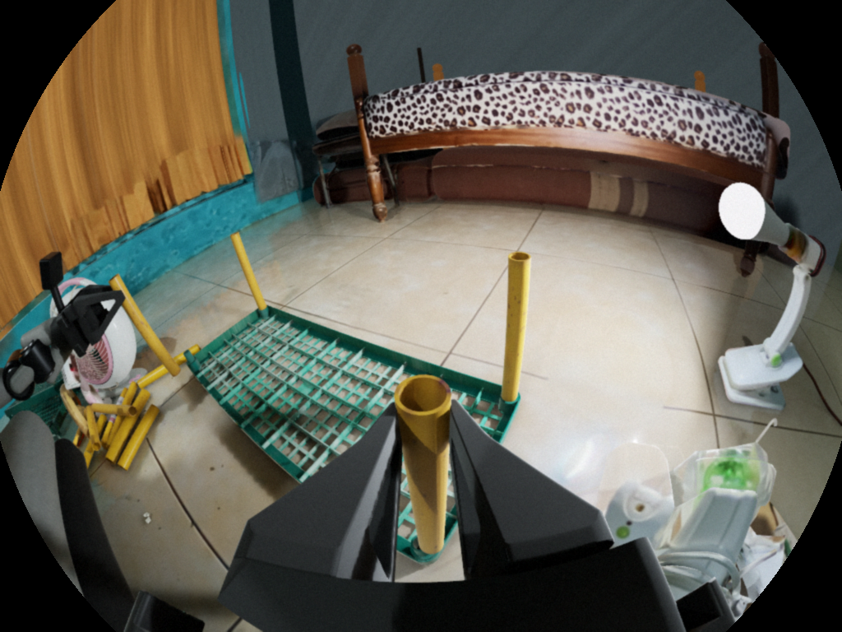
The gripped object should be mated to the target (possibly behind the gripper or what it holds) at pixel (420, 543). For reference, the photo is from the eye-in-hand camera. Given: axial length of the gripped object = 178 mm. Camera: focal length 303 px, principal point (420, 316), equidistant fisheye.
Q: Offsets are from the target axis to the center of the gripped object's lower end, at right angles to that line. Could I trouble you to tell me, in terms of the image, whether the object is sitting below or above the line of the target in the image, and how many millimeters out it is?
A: Below, 1.6 mm
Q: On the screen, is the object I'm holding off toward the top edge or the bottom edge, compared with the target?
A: bottom
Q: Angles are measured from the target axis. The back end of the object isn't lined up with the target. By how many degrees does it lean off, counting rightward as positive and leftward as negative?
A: +5°
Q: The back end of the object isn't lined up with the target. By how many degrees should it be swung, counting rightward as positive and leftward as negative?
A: -5°
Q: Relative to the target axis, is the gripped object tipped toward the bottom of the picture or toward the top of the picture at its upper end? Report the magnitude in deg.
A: 3 degrees up
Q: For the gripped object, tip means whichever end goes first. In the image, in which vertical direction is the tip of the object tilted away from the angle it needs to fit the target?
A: Down
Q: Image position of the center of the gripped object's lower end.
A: (431, 543)
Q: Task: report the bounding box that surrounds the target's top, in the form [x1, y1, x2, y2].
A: [410, 534, 429, 551]
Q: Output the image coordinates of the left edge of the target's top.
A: (410, 543)
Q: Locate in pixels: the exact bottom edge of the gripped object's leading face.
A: (431, 554)
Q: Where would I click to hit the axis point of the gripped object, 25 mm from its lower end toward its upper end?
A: (430, 534)
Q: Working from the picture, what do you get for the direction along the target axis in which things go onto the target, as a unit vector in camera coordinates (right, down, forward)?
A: [0.12, 0.82, 0.56]
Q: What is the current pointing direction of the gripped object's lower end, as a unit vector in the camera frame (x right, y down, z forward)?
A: [0.04, 0.86, 0.51]
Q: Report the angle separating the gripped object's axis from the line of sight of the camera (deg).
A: 16
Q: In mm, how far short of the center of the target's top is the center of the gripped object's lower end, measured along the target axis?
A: Can't tell exactly when looking along the axis: probably 0 to 22 mm. A side view would settle it.
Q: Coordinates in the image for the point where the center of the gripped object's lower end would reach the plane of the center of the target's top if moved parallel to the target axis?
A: (431, 544)
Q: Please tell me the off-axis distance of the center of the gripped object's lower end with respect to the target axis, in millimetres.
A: 9.5
